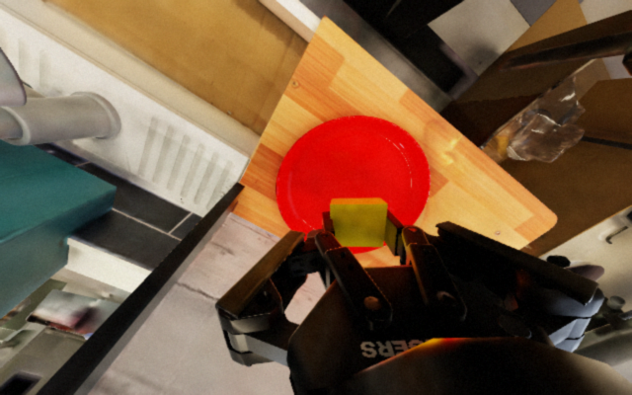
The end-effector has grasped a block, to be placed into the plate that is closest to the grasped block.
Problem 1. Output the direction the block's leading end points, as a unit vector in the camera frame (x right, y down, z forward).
[0.12, -0.47, 0.87]
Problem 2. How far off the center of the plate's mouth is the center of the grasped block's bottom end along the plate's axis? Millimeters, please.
Can't tell exactly from this far: about 47 to 73 mm. A closer look would help.
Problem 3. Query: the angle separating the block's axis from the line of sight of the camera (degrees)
34.0
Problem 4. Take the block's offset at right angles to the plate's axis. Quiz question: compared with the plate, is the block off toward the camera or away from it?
Toward it
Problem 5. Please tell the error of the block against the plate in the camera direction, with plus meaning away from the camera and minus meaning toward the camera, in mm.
-14.4 mm
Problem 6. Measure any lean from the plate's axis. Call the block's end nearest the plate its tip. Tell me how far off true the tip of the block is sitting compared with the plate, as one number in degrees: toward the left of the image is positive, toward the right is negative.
-5.3°
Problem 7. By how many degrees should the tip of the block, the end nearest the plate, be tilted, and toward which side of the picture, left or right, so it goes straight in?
5.3° to the left
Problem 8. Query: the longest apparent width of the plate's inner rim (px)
153
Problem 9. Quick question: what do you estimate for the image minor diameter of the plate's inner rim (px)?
133
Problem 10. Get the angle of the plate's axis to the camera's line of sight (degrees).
28.3
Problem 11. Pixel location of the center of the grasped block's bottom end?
(355, 217)
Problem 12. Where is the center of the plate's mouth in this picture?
(351, 197)
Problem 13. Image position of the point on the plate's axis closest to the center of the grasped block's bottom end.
(360, 229)
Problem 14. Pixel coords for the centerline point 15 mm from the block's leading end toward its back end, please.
(356, 227)
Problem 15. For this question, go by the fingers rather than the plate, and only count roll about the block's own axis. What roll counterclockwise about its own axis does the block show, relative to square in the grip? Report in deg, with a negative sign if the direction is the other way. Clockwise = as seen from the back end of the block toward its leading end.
0.6
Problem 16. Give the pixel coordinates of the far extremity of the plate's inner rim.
(366, 251)
